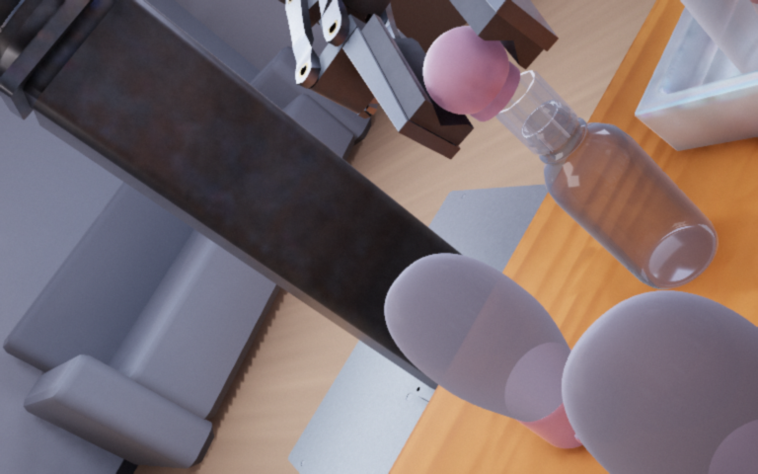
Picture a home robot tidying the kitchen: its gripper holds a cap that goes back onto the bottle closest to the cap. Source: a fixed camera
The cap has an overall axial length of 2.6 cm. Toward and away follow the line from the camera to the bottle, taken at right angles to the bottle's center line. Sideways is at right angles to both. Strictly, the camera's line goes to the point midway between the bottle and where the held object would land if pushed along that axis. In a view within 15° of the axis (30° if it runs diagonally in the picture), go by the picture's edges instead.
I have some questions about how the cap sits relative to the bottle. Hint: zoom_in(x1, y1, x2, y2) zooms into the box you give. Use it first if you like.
zoom_in(380, 0, 570, 190)
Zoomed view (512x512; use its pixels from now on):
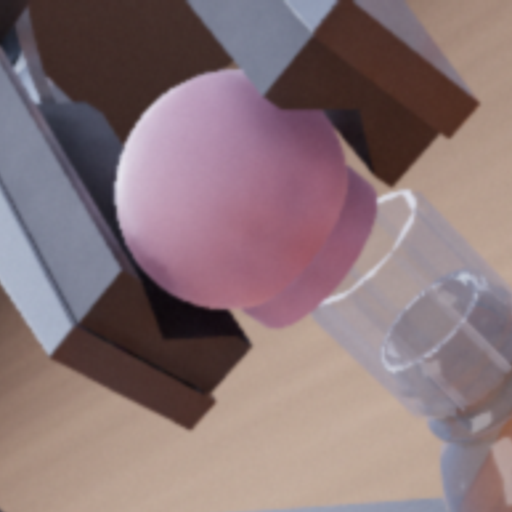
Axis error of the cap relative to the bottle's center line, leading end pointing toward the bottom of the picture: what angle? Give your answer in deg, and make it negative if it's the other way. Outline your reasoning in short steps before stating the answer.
Leading end at x=316, y=256
20 mm back along its center line: x=182, y=155
If it were straight, that would be at x=194, y=136
The difference has a component of 22.2 px toward the bottom of the picture
At about 9.59 px/mm, that's 22.2 / 9.59 = 2.3 mm
Its tail end leans asin(2.3 / 20) = 7° that way, so its leading end points toward the top of the picture
Answer: -7
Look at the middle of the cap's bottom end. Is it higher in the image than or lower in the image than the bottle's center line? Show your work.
Leading end at x=316, y=256, bottle at x=358, y=248
Gap along the axis ≈ 4.9 mm
Pushed straight on, it lands at x=345, y=283
Its miss has a component of 34.8 px toward the bottom of the picture
Scale that way ≈ 9.09 px/mm
Offset = 34.8 / 9.09 = 3.8 mm
Answer: lower
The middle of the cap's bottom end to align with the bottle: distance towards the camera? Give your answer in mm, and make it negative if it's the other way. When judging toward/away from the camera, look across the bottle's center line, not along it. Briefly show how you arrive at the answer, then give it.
Leading end at x=316, y=256, bottle at x=358, y=248
Gap along the axis ≈ 4.9 mm
Pushed straight on, it lands at x=345, y=283
Its miss has a component of 15.5 px nearer to the camera
Scale that way ≈ 3.33 px/mm
Offset = 15.5 / 3.33 = 4.7 mm
Answer: -4.7
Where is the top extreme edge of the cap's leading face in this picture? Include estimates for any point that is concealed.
x=372, y=185
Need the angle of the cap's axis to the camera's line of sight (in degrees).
65°
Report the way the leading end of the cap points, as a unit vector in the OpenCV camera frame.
[0.80, 0.46, 0.39]
